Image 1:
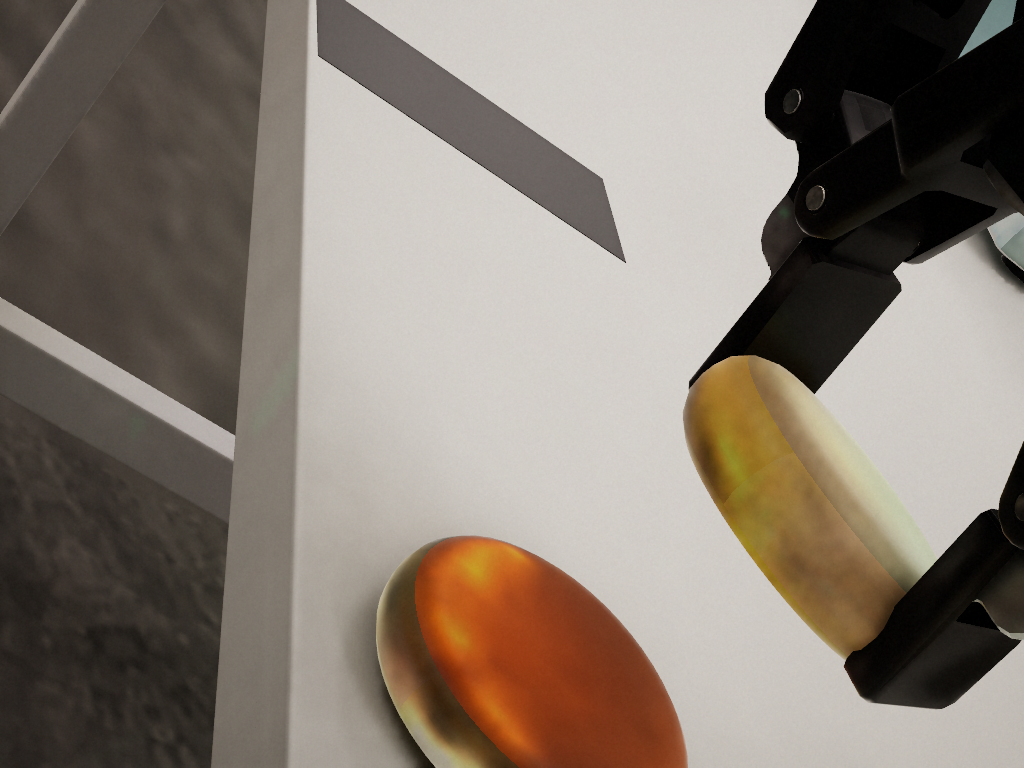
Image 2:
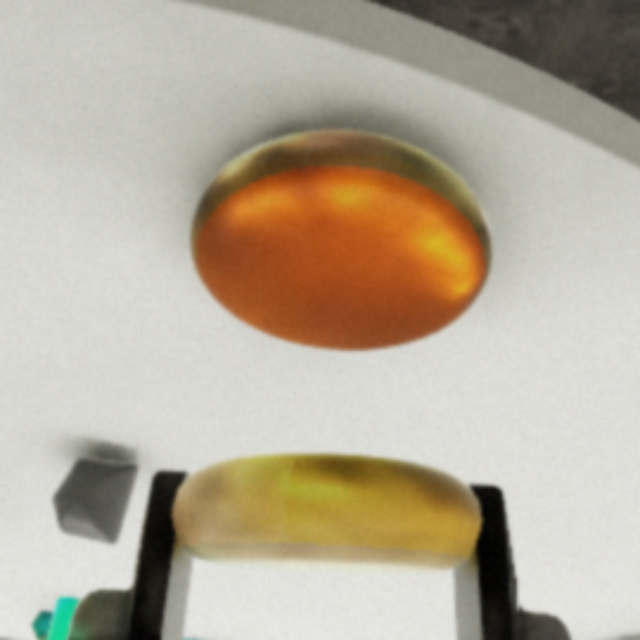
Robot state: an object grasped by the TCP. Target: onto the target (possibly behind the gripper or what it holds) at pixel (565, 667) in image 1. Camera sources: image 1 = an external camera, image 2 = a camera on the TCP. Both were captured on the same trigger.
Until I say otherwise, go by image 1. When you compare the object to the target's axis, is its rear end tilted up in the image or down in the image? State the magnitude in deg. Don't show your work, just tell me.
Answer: down, 7 degrees
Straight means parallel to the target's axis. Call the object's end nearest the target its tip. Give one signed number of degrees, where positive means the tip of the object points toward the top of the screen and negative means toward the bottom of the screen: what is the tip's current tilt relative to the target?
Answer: 7
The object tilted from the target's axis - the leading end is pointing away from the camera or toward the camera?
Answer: toward
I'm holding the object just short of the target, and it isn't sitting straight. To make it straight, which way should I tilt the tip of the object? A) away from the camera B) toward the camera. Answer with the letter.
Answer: A
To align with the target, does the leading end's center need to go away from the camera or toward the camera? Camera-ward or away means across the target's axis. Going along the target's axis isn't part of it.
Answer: toward
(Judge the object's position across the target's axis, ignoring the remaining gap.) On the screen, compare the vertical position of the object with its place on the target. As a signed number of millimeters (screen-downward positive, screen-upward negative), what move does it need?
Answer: -9.6 mm
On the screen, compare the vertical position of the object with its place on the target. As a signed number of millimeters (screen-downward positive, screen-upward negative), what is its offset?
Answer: +9.6 mm
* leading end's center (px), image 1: [775, 545]
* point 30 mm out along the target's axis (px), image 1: [680, 556]
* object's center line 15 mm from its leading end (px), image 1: [845, 493]
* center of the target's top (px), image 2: [337, 280]
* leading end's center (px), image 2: [332, 476]
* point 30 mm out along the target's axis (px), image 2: [334, 403]
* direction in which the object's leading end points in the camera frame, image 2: [0.06, -0.98, 0.21]
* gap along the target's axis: 38.0 mm
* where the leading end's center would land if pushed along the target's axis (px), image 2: [337, 326]
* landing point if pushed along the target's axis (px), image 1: [630, 681]
